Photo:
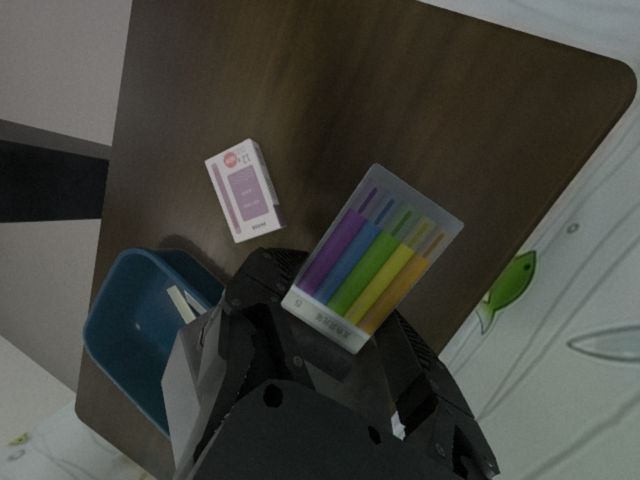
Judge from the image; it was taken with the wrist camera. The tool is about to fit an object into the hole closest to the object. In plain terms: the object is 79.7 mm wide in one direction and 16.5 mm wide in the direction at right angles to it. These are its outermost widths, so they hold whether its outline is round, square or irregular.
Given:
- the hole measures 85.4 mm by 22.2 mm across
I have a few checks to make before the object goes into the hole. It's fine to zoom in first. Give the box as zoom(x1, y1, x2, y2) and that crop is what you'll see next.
zoom(120, 70, 500, 450)
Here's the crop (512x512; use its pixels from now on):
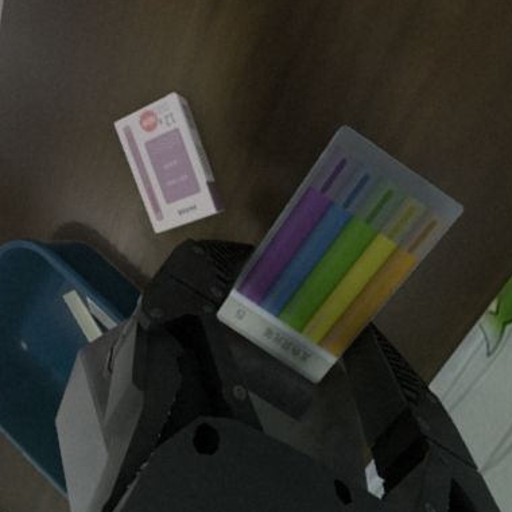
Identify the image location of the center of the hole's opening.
(246, 370)
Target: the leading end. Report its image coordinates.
(265, 344)
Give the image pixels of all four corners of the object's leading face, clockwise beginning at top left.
(219, 305), (314, 368), (316, 386), (212, 317)
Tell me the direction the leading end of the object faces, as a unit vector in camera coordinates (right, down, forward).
[-0.55, 0.81, 0.19]
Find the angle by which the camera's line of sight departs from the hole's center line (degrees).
48 deg
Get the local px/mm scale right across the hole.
1.8
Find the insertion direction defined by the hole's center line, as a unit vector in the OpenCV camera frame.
[-0.44, 0.87, 0.24]
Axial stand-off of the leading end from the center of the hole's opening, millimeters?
6 mm
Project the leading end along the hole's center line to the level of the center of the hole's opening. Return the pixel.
(262, 350)
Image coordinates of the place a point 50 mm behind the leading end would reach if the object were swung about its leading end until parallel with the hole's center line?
(301, 282)
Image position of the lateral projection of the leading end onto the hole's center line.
(250, 363)
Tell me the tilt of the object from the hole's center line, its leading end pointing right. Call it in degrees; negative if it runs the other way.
-7
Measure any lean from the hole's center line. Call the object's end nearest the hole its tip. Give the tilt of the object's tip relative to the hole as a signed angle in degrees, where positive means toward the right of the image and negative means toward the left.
-7°
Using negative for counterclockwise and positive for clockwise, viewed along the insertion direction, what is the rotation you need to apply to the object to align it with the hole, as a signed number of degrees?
+7°
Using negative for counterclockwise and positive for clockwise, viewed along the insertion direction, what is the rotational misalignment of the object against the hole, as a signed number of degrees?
-7°
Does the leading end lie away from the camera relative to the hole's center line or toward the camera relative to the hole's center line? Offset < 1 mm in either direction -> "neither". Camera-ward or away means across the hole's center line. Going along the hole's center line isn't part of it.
away
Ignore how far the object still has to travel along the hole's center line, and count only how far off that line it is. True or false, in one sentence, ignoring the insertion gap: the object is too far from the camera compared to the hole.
True, it is too far from the camera.
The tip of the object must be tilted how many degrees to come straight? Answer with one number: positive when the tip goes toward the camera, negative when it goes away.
-5°
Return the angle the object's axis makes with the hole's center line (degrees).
8 deg
